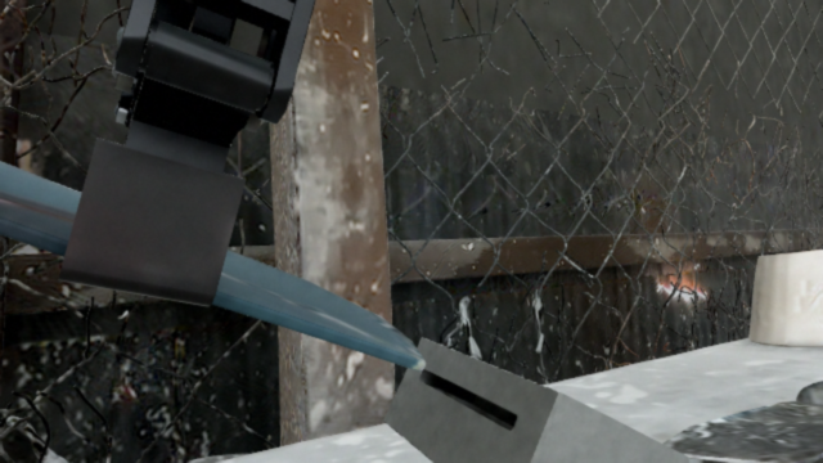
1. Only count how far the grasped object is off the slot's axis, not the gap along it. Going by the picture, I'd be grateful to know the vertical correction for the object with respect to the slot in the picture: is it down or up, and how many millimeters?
Down, 5.4 mm
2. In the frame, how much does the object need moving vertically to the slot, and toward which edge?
5.4 mm, toward the bottom edge
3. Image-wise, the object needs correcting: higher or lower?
Lower
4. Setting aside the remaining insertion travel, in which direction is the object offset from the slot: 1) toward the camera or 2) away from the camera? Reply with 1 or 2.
2
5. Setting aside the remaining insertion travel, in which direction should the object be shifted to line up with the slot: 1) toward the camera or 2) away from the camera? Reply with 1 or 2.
1
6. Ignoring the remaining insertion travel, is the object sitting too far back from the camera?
Yes.
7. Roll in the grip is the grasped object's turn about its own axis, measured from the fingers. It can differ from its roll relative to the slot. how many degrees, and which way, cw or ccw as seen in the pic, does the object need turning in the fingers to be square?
6° ccw
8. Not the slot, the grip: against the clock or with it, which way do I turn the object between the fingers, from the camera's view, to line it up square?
against
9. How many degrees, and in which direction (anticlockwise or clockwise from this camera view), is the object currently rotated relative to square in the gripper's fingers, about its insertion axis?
6°, clockwise
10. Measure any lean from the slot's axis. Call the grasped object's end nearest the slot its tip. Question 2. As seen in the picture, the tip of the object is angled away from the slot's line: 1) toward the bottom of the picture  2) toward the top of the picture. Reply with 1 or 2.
2
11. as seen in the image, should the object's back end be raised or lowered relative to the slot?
it should be raised.
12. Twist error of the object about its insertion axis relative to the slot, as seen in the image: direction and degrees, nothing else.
clockwise 10°
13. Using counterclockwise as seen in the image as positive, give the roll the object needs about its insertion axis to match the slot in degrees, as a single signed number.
10
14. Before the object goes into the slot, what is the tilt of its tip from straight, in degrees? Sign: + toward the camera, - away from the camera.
-3°
